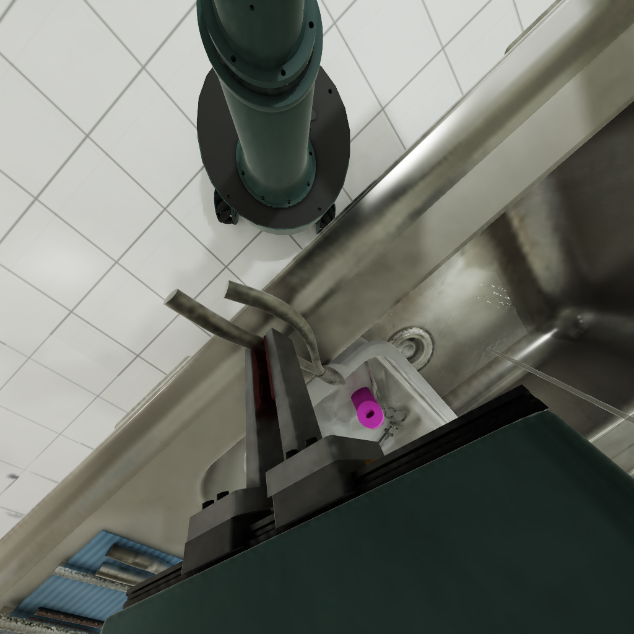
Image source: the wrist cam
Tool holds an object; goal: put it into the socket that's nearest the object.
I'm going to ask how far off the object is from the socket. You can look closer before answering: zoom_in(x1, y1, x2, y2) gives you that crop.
zoom_in(320, 350, 420, 450)
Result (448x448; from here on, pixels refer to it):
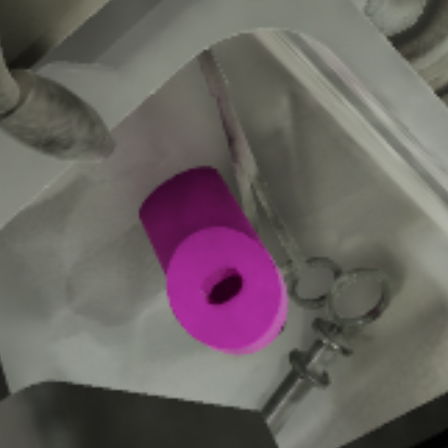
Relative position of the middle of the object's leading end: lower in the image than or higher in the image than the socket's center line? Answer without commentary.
Higher
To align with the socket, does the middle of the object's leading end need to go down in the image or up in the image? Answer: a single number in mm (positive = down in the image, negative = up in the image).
6.0
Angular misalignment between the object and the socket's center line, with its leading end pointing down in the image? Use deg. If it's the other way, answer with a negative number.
2.1
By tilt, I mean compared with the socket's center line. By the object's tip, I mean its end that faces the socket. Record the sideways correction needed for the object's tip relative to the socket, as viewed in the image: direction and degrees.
Left, 13.6°
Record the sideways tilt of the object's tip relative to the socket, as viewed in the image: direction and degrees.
Right, 13.6°
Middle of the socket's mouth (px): (221, 285)
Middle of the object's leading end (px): (101, 149)
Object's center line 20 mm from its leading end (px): (48, 120)
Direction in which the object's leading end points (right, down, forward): [0.58, 0.49, 0.65]
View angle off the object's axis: 32.9°
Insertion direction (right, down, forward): [0.37, 0.52, 0.77]
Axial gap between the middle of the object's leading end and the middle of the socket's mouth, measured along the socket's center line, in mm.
Can't tell exactly when looking along the axis: about 126 to 160 mm. A look from the side would settle it.
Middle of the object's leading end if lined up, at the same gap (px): (101, 179)
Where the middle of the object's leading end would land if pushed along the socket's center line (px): (220, 265)
